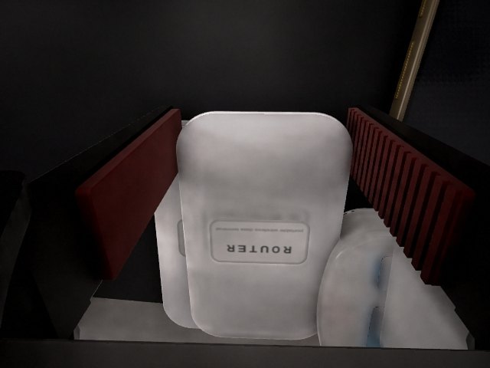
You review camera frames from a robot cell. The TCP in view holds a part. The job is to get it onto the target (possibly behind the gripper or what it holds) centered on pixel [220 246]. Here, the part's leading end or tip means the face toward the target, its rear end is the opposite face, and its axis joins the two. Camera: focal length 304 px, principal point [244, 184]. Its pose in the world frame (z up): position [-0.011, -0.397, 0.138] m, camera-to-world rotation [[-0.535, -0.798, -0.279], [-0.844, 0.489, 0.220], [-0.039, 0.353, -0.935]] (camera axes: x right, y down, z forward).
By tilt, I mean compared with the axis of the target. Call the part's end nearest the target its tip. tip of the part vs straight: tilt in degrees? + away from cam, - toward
-4°

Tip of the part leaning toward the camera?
Yes

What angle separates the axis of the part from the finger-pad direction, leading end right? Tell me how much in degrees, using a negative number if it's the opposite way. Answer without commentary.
0
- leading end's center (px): [260, 244]

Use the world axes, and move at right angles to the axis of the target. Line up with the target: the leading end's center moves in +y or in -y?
+y
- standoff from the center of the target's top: 14 mm
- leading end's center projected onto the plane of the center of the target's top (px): [260, 227]

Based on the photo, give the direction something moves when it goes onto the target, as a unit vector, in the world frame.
[0.00, 0.00, -1.00]
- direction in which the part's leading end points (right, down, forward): [0.04, -0.41, 0.91]

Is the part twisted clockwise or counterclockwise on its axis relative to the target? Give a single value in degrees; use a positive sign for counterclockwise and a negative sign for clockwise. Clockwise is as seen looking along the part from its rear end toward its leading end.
0

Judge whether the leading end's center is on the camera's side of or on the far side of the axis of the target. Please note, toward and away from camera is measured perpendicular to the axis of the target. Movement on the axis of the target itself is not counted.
camera's side

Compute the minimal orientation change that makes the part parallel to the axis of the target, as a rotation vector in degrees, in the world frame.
[2, 3, 0]

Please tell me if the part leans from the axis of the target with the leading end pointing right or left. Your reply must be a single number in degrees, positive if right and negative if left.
0
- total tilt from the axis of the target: 4°
